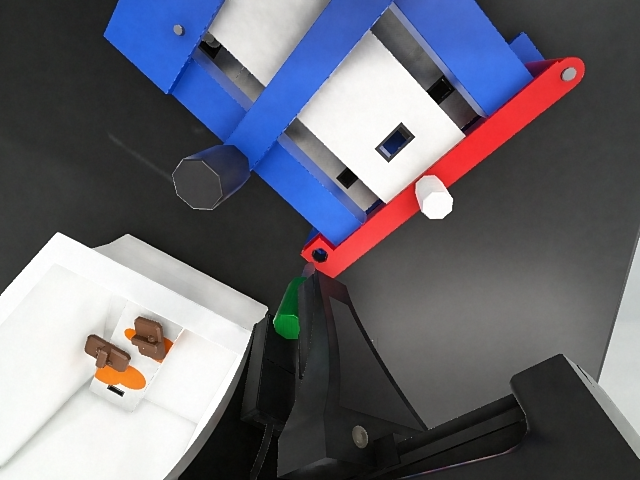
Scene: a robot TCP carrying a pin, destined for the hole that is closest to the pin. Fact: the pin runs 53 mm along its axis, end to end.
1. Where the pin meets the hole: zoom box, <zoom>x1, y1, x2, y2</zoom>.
<zoom>260, 190, 360, 290</zoom>
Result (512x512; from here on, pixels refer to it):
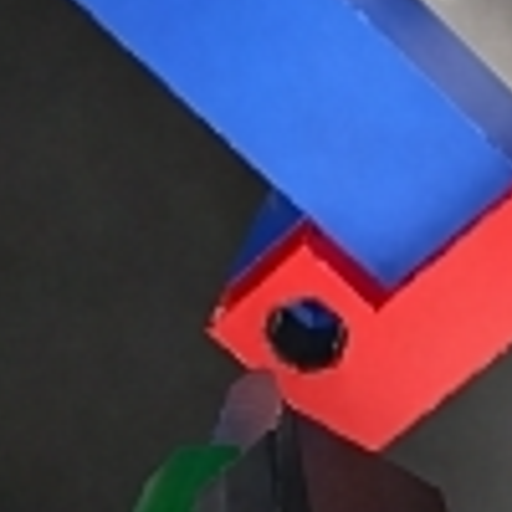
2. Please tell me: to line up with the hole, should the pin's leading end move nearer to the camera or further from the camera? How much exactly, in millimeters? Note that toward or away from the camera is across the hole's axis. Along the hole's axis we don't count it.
nearer, 4.9 mm
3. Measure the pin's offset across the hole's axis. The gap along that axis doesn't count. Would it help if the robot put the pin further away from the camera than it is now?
No
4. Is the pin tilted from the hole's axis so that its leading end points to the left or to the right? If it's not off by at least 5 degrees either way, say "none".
none
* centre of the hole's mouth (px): (305, 335)
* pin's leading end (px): (264, 376)
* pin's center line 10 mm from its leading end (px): (247, 424)
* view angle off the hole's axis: 31 degrees
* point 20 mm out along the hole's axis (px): (273, 432)
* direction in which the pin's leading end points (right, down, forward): [0.15, -0.45, 0.88]
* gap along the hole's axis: 3.0 mm
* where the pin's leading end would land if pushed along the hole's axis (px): (269, 362)
